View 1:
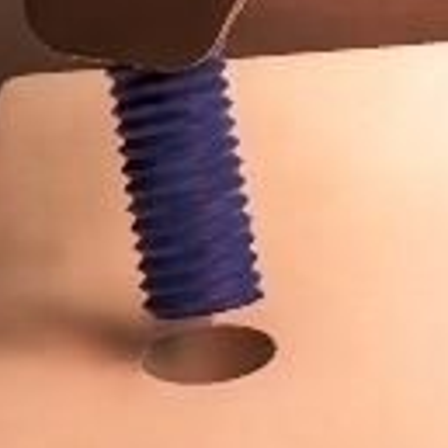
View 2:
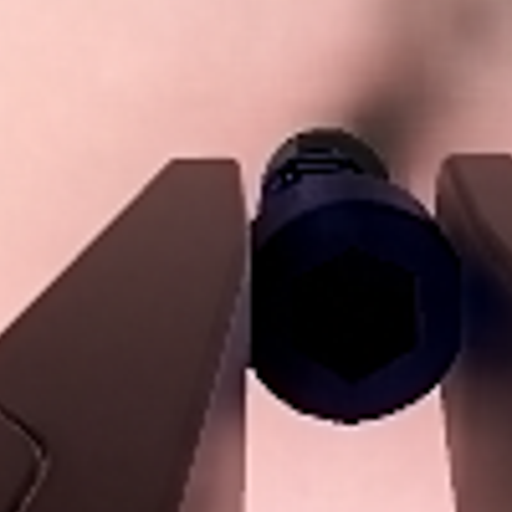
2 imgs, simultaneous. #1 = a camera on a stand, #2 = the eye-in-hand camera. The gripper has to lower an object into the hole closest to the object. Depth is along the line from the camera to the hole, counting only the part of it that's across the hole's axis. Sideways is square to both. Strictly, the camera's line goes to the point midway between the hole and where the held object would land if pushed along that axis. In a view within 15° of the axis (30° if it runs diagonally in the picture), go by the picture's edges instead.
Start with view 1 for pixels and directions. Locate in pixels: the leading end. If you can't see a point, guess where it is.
[204, 305]
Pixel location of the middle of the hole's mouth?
[208, 351]
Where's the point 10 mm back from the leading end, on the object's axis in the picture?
[180, 157]
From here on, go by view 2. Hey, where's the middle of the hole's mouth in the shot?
[326, 192]
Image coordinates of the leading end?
[316, 207]
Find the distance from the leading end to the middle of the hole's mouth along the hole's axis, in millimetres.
3.4
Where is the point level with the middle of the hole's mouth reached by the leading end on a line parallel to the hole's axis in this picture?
[324, 193]
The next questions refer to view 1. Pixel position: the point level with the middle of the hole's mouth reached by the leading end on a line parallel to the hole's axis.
[208, 352]
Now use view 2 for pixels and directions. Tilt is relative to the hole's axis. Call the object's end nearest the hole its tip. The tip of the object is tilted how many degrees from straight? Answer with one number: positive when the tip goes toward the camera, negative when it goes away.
-10°
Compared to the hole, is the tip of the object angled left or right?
Left.
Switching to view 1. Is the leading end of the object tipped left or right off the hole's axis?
right
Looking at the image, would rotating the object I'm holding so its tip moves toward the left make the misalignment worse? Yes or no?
No
